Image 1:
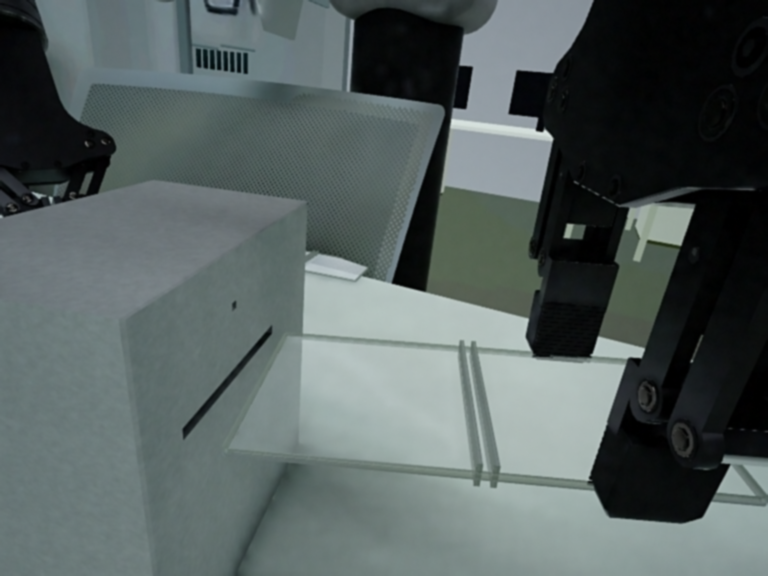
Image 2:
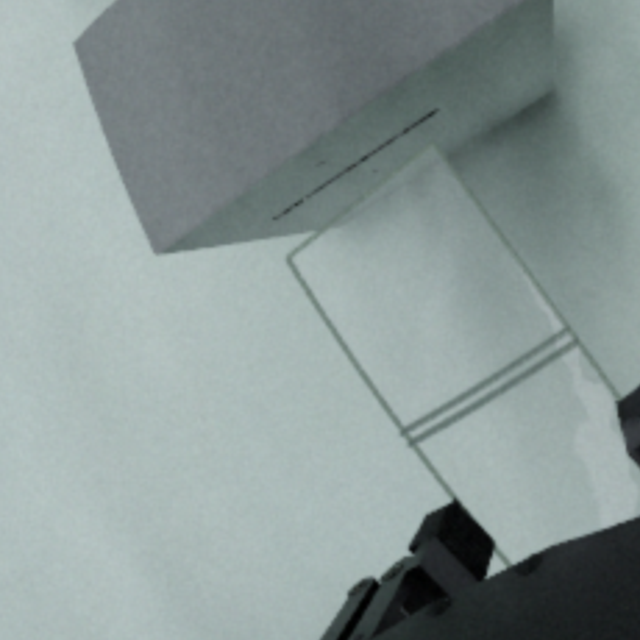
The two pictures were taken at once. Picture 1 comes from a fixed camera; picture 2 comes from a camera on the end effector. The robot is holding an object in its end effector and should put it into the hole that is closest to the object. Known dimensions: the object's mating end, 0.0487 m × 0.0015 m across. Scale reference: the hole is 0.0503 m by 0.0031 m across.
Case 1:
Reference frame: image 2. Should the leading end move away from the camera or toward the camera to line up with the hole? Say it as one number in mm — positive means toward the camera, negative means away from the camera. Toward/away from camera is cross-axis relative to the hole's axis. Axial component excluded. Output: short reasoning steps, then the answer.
Image 2: leading end at (355, 202), hole at (351, 167)
Image 1: leading end at (258, 382), hole at (236, 371)
Let g be the gap along the axis, d the offset away from image 2's camera, and s the offset to the right in image 2
s ≈ -3.6 mm
In image 2 it looks 7.6 mm out along the axis: 0.98 g + 0.22 d = 7.6
In image 1 it looks 1.6 mm across the axis (down is positive): 0.95 d - 0.32 s = 1.6
Solving: g = 7.6 mm, d = 0.5 mm
=> 0.5
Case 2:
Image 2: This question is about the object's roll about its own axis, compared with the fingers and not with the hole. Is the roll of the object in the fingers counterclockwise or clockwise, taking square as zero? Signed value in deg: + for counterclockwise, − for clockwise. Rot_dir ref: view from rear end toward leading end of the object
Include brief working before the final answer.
Across its leading end, its midline runs from (284, 257) to (433, 139)
Square in the fingers, that would run from (284, 257) to (434, 140)
So it's rolled about 1° counterclockwise
=> 1
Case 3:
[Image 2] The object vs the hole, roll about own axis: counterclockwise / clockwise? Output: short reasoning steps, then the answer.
Across its leading end, its midline runs from (284, 257) to (433, 139)
Matched to the hole, that would run from (283, 258) to (434, 140)
So it's rolled about 2° counterclockwise
=> counterclockwise
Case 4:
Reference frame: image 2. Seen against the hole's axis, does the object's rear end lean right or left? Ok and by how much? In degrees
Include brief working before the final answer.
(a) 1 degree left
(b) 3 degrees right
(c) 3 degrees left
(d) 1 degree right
Leading end at (355, 202)
50 mm back along its center line: (475, 375)
If it were straight, that would be at (463, 380)
The difference has a component of 13.0 px right
At about 4.28 px/mm, that's 13.0 / 4.28 = 3.0 mm
Its rear end leans asin(3.0 / 50) = 3° that way, so its leading end points left
=> b
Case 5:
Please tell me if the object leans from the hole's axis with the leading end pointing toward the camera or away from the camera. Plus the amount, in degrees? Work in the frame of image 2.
away, 4 degrees
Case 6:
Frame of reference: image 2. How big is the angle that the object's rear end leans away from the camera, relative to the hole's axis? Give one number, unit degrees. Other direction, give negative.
-4
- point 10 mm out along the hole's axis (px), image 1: (272, 378)
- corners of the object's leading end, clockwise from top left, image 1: (284, 332), (284, 336), (220, 456), (219, 450)
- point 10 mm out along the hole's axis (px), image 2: (372, 202)
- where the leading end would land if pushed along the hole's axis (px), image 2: (339, 174)
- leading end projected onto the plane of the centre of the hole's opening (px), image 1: (229, 377)
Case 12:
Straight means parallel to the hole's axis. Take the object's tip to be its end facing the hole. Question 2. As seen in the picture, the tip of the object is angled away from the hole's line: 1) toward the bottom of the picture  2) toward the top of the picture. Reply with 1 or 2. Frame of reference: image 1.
1
